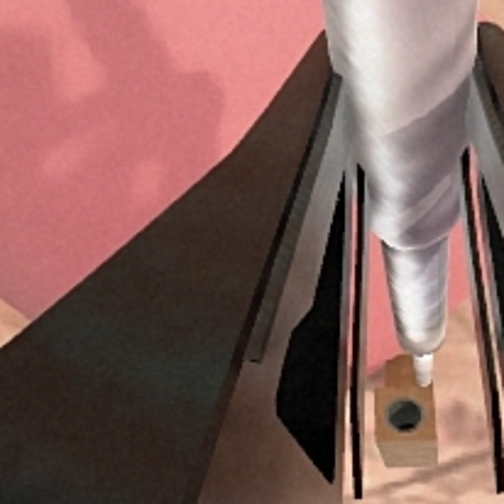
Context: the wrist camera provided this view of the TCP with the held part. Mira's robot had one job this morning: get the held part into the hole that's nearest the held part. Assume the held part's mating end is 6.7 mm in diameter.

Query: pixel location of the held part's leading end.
(423, 379)

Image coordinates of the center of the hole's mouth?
(404, 415)

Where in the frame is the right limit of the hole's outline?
(421, 413)

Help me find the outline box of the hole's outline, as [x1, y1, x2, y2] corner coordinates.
[387, 400, 421, 429]

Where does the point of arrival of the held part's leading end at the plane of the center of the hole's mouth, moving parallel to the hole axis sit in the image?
(424, 390)

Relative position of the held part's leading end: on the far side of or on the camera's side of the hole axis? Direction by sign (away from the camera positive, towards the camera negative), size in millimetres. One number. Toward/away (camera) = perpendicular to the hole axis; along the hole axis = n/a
7.1

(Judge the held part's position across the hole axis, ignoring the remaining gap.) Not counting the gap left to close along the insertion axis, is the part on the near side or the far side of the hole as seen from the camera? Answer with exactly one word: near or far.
far

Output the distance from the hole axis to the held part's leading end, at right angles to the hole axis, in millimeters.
9.5
